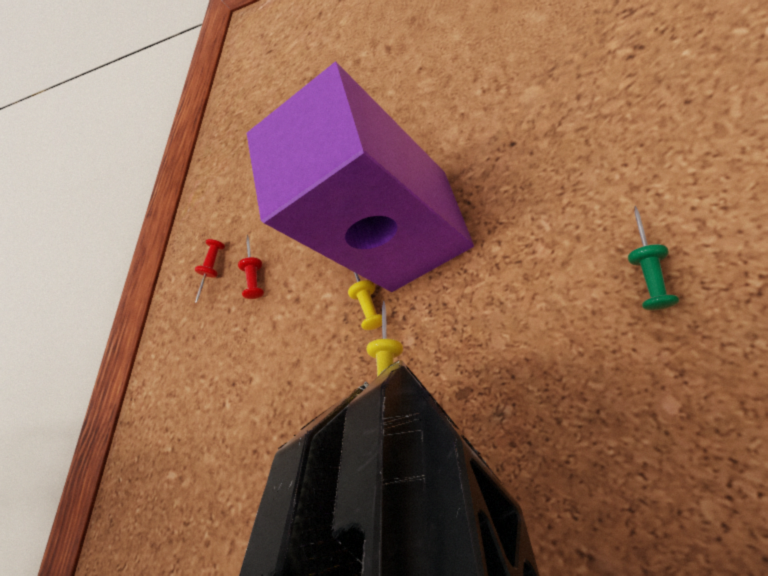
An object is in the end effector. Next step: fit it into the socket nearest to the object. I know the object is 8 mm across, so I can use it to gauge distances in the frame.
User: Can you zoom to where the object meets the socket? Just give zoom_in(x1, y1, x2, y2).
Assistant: zoom_in(270, 180, 500, 410)
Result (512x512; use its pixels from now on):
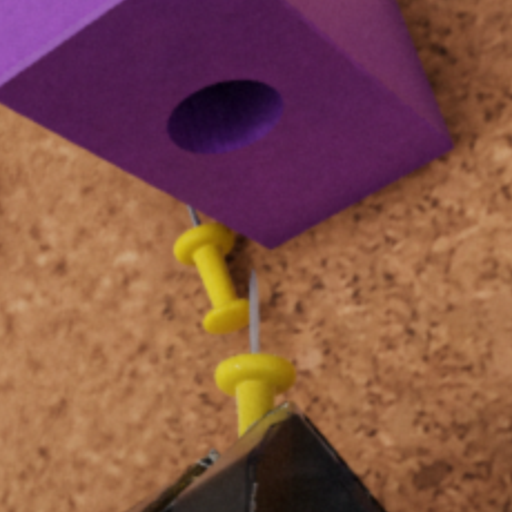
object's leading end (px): [253, 268]
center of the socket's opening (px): [225, 118]
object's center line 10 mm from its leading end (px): [255, 356]
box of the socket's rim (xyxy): [167, 79, 283, 153]
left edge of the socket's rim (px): [167, 134]
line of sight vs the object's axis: 61°
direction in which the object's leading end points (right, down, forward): [-0.02, -0.86, 0.51]
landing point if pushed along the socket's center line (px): [222, 156]
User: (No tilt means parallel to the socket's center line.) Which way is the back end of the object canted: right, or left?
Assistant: It's canted left.
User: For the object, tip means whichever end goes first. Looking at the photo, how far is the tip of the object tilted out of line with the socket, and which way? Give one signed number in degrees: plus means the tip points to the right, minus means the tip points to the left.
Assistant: 13°
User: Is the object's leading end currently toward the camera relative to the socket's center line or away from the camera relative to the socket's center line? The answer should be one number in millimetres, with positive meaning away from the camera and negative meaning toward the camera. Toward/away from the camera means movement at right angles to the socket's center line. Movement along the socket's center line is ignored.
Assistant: 7
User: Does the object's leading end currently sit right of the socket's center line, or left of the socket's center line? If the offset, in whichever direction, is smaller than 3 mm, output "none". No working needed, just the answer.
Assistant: none
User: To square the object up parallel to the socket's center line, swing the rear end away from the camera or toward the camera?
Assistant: away
